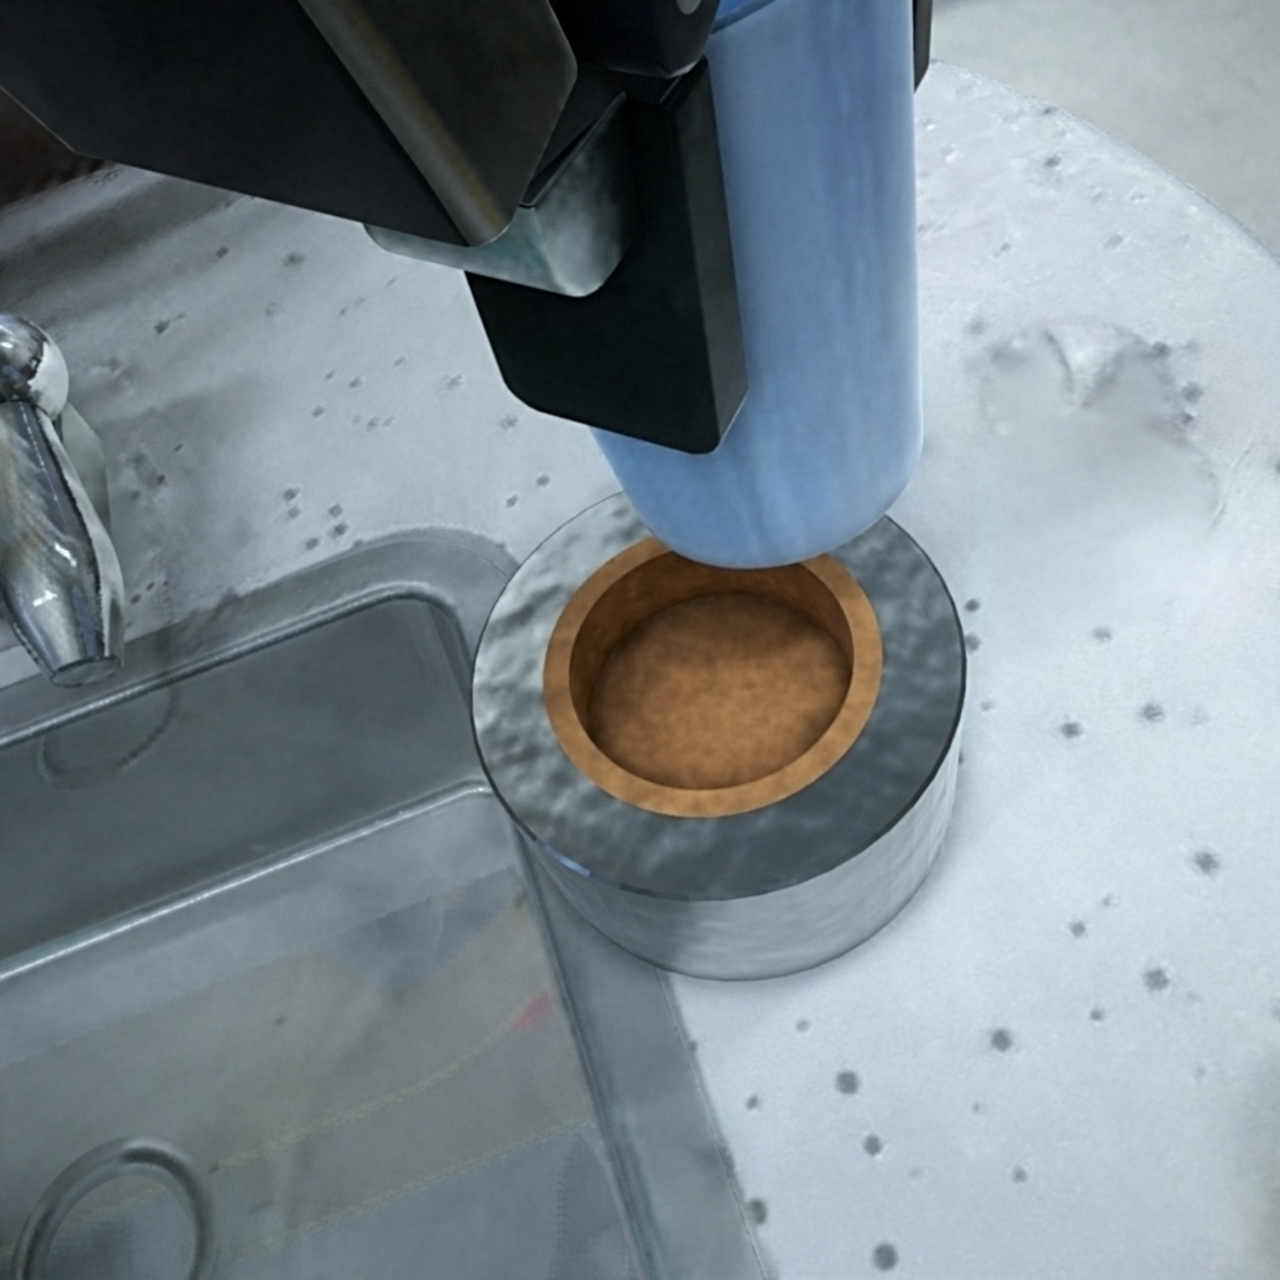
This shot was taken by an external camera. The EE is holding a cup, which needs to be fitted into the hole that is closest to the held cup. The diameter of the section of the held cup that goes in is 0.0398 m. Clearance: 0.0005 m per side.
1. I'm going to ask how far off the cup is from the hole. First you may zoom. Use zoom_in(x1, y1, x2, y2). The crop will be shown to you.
zoom_in(390, 260, 1080, 950)
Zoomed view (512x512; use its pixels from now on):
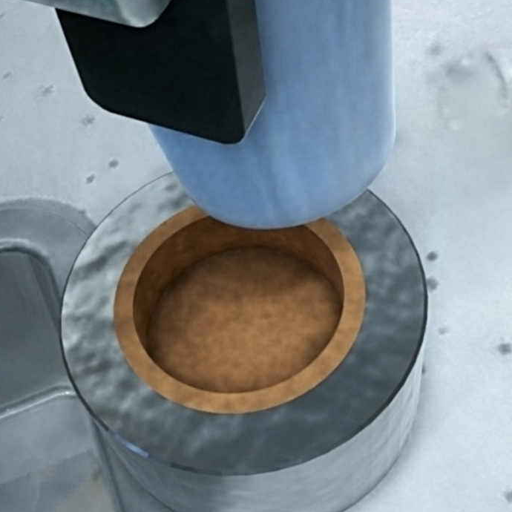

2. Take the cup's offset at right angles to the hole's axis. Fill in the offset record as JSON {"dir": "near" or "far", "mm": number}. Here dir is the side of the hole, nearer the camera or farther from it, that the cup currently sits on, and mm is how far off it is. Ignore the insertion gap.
{"dir": "far", "mm": 12.7}

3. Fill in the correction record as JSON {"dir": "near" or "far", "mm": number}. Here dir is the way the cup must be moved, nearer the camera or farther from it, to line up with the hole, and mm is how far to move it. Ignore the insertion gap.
{"dir": "near", "mm": 12.7}

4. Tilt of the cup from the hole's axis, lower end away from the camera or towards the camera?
Towards

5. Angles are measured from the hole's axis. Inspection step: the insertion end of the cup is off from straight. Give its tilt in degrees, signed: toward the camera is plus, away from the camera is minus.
5°

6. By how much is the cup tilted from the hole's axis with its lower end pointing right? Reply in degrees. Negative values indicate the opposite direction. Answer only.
6
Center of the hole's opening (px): (236, 295)
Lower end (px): (284, 146)
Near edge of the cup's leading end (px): (302, 228)
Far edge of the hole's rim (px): (223, 211)
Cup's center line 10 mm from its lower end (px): (272, 104)
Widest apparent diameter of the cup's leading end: 222 px
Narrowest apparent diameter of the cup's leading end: 155 px
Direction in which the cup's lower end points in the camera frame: [0.29, 0.57, 0.77]
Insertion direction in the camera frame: [0.18, 0.52, 0.83]
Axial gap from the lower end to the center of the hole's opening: 25.2 mm
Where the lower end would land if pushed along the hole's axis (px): (295, 229)
